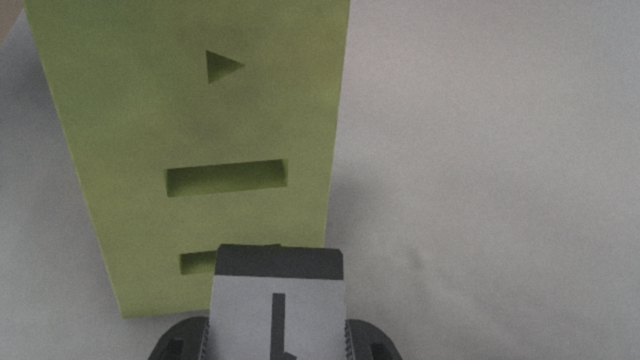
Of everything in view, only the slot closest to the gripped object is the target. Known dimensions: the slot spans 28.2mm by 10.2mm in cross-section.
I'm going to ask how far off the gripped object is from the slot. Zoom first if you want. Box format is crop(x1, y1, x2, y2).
crop(40, 20, 380, 360)
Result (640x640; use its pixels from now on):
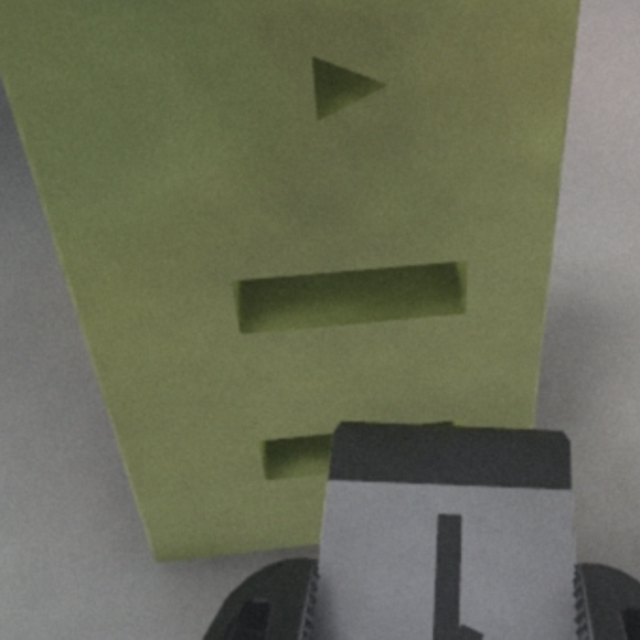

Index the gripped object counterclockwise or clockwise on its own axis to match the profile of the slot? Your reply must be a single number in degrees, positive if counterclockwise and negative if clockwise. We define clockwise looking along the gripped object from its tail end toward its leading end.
2

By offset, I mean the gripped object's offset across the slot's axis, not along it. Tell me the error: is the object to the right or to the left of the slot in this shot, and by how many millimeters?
To the right, 9.1 millimeters

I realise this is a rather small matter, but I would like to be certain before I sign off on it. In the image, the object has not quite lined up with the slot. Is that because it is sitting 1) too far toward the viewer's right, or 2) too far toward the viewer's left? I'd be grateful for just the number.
1

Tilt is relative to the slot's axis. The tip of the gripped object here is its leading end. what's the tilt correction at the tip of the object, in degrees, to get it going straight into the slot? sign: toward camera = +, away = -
+7°

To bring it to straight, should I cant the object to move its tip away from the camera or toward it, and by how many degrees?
Tip toward the camera, 7°
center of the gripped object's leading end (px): x=451, y=444
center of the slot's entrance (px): x=352, y=297
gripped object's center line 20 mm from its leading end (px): x=446, y=595
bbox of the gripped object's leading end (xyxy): [335, 416, 568, 470]
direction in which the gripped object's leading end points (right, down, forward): [-0.02, -0.69, 0.72]
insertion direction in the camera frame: [-0.17, -0.76, 0.63]
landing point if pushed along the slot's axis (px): x=427, y=290
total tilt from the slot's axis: 11°
